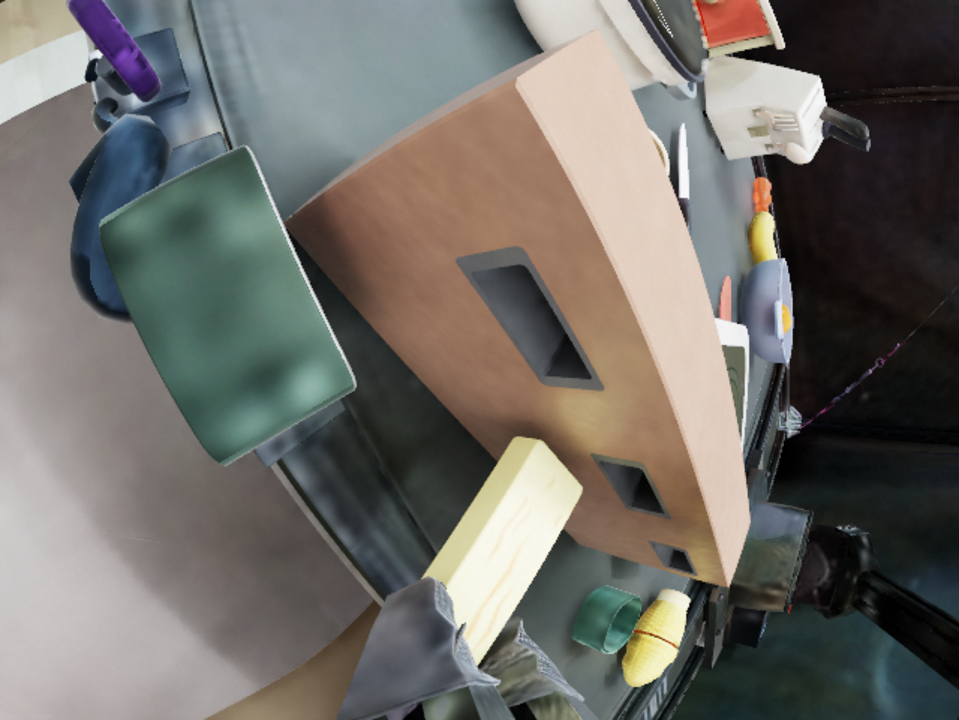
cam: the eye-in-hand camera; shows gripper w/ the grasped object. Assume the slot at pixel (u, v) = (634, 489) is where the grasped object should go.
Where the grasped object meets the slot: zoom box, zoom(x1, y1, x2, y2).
zoom(300, 300, 710, 710)
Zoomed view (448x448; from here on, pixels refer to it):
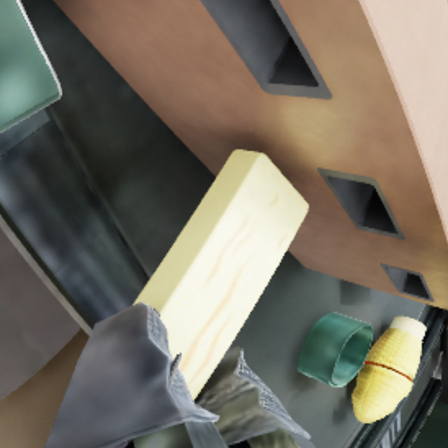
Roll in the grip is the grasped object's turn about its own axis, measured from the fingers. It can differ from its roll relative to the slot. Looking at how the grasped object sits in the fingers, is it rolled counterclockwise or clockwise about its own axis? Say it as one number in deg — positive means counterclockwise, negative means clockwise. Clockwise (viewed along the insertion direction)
8
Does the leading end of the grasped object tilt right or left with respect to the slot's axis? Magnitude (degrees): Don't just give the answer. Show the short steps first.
Leading end at (274, 177)
30 mm back along its center line: (212, 281)
If it were straight, that would be at (216, 283)
The difference has a component of 3.9 px left
At about 4.25 px/mm, that's 3.9 / 4.25 = 0.9 mm
Its rear end leans asin(0.9 / 30) = 2° that way, so its leading end points right
Final answer: Right, 2°
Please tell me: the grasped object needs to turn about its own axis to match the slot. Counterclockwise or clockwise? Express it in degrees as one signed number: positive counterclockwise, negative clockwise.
-6
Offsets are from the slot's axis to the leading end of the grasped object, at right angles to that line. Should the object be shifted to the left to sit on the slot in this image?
No
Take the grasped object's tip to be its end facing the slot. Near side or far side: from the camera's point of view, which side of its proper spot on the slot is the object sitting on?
Near side
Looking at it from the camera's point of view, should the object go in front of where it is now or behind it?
behind
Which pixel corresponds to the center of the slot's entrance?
(365, 207)
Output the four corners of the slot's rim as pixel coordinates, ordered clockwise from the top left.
(325, 175), (373, 184), (398, 234), (358, 225)
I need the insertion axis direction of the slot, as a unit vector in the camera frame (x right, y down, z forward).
[0.50, -0.75, 0.44]
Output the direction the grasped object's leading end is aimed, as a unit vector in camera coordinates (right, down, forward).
[0.53, -0.73, 0.43]
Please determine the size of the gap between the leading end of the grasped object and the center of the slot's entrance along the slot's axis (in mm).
5.8 mm
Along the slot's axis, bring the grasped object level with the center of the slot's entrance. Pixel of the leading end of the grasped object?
(285, 158)
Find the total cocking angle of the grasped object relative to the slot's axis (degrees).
2°
